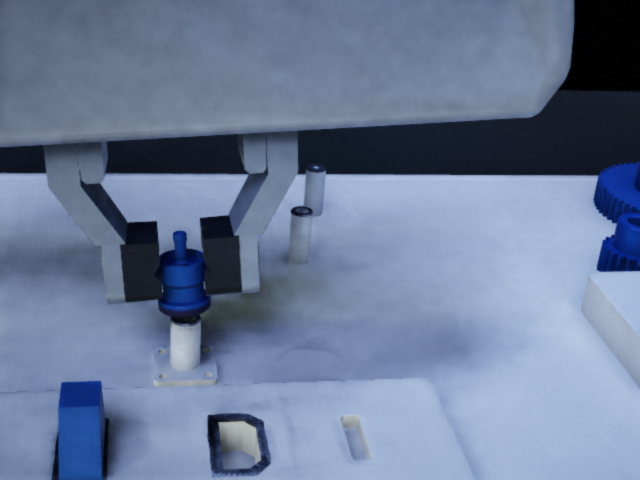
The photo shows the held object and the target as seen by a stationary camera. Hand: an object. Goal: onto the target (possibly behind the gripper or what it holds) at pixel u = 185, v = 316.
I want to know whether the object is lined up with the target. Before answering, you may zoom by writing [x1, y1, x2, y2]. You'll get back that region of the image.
[110, 200, 250, 340]
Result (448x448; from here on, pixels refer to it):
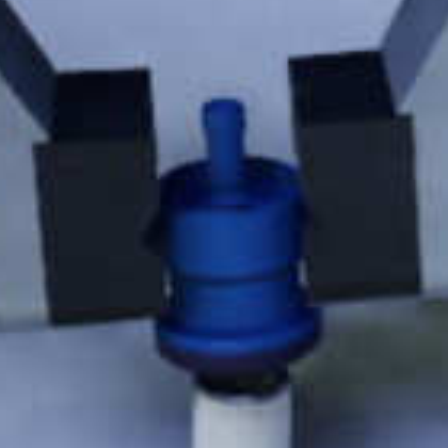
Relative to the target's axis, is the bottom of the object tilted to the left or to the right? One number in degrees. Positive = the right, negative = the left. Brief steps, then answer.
Bottom at [239, 342]
20 mm back along its center line: [223, 124]
If it were straight, that would be at [242, 135]
The difference has a component of 18.3 px to the left
At about 12.16 px/mm, that's 18.3 / 12.16 = 1.5 mm
Its top leans asin(1.5 / 20) = 4° that way, so its bottom points to the right
Final answer: 4
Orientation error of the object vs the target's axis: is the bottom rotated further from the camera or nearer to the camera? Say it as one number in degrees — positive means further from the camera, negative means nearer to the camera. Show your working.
If it were straight, the object would be seen about 59° from end-on
It's seen about 66° from end-on
Its top leans 66 - 59 = 7° further from the camera, so its bottom points nearer to the camera
Final answer: -7
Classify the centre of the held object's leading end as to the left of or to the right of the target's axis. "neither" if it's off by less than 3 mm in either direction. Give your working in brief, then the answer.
Bottom at [239, 342], target at [242, 373]
Gap along the axis ≈ 3.3 mm
Pushed straight on, it lands at [239, 375]
Its miss has a component of 2.6 px to the left
Scale that way ≈ 11.71 px/mm
Offset = 2.6 / 11.71 = 0.2 mm
Final answer: neither
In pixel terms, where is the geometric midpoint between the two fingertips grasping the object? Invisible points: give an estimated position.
[236, 302]
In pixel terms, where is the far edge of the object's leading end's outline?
[240, 308]
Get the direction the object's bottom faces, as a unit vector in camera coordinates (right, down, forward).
[0.02, 0.93, 0.36]
